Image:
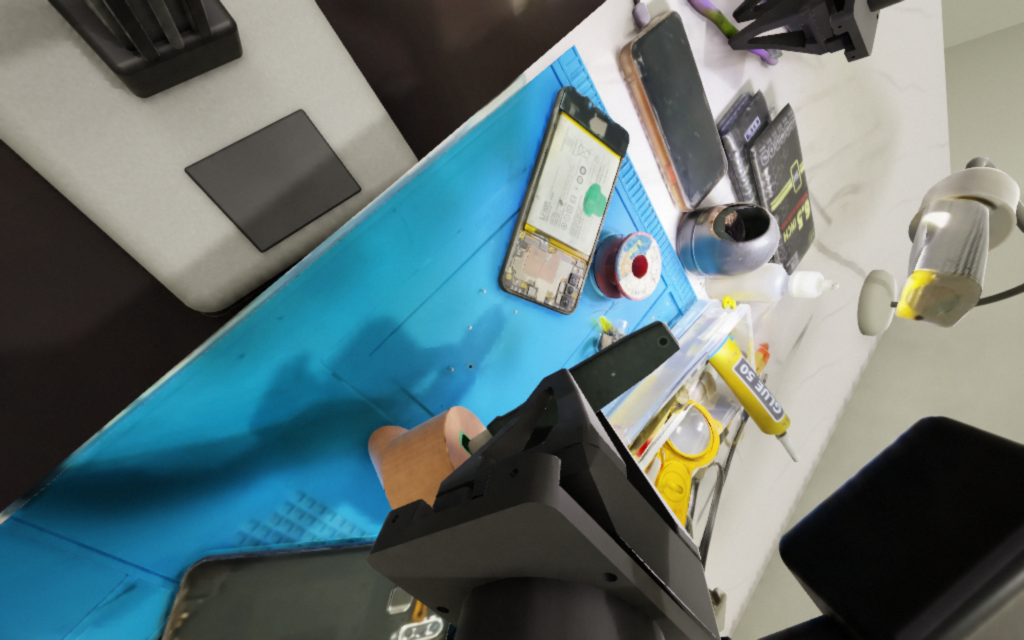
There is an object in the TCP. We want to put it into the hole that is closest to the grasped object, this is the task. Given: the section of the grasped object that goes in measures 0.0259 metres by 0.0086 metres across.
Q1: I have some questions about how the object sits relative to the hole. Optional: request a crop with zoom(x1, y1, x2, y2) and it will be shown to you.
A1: zoom(390, 360, 650, 620)
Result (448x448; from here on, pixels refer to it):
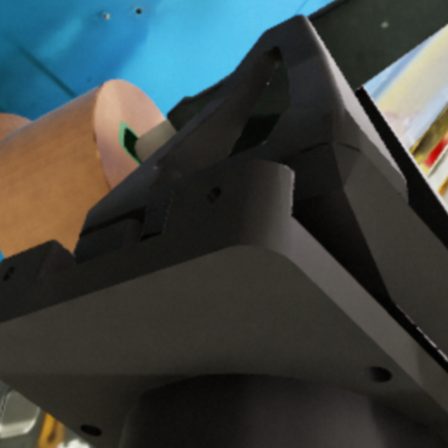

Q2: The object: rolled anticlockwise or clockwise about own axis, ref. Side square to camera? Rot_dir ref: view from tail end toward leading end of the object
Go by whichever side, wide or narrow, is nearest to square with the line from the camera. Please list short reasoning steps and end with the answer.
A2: Across its leading end, its midline runs from (131, 147) to (166, 194)
Square to the camera, that would run from (134, 144) to (164, 198)
So it's rolled about 17° anticlockwise
So: anticlockwise

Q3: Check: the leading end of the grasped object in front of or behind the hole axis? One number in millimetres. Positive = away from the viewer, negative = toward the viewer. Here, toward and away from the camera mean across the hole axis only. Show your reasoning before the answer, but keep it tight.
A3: Leading end at (149, 171), hole at (147, 159)
Gap along the axis ≈ 3.7 mm
Pushed straight in, it lands at (139, 176)
Its miss has a component of 14.0 px toward the viewer
Scale that way ≈ 1.43 px/mm
Offset = 14.0 / 1.43 = 9.8 mm
So: -9.8

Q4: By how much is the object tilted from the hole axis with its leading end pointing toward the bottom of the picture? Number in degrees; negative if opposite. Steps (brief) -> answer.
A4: Leading end at (149, 171)
50 mm back along its center line: (279, 87)
If it were straight, that would be at (288, 102)
The difference has a component of 18.2 px toward the top of the picture
At about 3.48 px/mm, that's 18.2 / 3.48 = 5.2 mm
Its tail end leans asin(5.2 / 50) = 6° that way, so its leading end points toward the bottom of the picture
So: 6

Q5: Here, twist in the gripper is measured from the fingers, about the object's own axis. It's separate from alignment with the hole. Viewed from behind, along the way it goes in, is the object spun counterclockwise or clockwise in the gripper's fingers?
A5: clockwise

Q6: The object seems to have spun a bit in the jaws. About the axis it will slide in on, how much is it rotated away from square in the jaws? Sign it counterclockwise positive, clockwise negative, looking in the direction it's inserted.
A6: -16°

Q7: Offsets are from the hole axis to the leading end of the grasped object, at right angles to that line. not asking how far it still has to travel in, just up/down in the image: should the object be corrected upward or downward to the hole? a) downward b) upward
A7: b

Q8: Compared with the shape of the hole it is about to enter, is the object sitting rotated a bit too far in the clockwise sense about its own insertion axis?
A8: Yes

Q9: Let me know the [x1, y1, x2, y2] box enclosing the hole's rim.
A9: [123, 124, 170, 194]

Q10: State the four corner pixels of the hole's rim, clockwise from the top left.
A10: (125, 124), (170, 172), (170, 194), (123, 146)

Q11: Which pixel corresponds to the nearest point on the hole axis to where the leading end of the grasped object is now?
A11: (157, 155)
